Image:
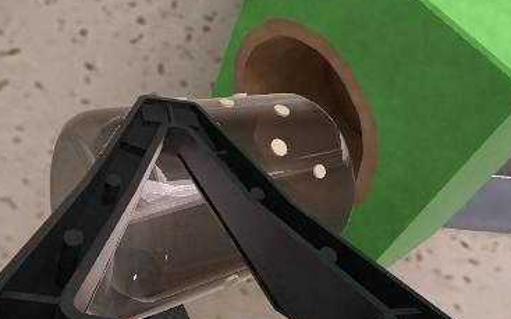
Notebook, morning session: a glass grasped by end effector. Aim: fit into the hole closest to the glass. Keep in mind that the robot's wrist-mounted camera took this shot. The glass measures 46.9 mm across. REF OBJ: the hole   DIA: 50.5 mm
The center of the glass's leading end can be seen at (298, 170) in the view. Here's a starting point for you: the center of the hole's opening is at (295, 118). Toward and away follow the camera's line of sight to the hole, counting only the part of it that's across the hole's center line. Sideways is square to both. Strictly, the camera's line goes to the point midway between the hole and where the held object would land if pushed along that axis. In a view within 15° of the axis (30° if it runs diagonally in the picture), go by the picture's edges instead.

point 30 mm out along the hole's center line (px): (214, 154)
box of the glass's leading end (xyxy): [250, 94, 357, 249]
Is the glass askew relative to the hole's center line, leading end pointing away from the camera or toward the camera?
away
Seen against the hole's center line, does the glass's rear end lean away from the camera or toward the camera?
toward
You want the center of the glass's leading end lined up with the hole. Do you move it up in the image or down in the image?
up
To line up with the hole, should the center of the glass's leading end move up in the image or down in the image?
up
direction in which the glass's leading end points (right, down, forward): [0.83, -0.06, 0.55]
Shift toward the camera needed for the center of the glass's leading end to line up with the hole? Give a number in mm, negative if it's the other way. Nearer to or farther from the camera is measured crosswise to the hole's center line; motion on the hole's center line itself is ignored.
-3.9
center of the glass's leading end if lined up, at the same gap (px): (269, 130)
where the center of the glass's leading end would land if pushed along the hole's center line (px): (324, 157)
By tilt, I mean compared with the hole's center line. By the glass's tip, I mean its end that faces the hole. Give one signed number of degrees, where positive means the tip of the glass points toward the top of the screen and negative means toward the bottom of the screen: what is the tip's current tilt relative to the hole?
-11
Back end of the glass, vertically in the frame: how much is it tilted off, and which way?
11°, up
